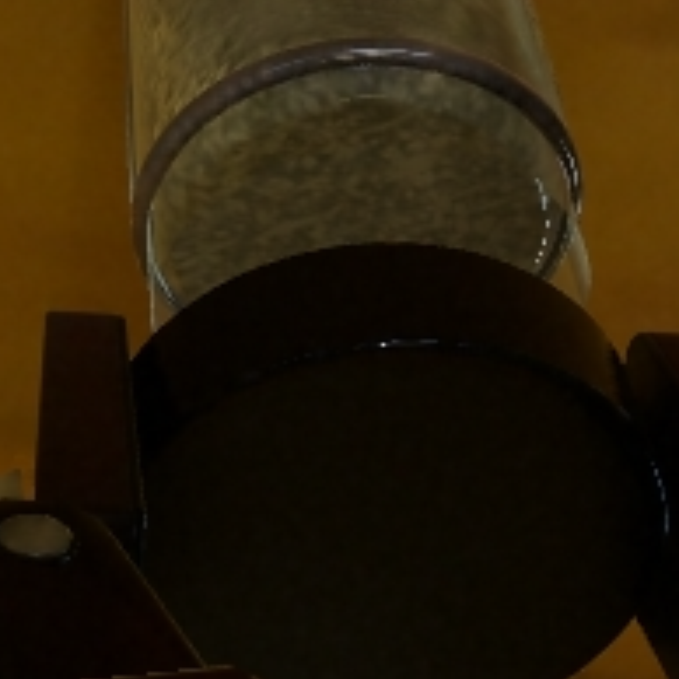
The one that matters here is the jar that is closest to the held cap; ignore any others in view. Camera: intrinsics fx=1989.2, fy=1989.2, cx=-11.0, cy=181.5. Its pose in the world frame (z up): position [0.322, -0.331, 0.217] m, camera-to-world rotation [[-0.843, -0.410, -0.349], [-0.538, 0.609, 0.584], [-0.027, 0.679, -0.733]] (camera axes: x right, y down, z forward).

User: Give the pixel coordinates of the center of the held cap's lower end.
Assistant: (363, 451)
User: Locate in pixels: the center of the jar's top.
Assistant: (368, 307)
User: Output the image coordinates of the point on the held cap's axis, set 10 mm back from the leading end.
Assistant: (380, 537)
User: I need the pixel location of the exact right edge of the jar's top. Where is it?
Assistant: (592, 277)
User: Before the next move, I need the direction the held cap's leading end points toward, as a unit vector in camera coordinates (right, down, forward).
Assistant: [0.02, -0.58, 0.82]
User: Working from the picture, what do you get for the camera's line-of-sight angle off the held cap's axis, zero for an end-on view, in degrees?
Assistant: 44
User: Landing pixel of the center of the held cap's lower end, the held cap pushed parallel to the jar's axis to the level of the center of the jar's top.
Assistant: (339, 284)
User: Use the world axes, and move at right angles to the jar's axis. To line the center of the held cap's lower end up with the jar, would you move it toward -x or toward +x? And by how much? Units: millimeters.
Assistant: 4 mm -x
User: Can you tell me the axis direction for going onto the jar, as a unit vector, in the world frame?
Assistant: [0.00, 0.00, -1.00]
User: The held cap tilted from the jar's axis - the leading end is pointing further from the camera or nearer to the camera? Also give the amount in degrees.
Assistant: 7° further
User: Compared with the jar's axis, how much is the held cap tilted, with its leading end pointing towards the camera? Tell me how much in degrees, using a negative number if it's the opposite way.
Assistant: -7
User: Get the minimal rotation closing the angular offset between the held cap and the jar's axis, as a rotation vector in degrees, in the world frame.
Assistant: [-7, -4, 0]
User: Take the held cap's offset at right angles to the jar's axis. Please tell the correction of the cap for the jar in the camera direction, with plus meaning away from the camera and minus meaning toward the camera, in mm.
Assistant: +4 mm
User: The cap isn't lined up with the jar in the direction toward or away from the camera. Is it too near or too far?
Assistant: Too near
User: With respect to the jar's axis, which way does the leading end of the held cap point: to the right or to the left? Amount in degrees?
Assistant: 2° left
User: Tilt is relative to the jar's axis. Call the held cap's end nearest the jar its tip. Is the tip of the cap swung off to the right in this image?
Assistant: No.
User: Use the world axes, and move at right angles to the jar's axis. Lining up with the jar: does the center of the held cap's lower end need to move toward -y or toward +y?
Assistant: +y
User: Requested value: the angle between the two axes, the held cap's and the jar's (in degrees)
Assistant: 8
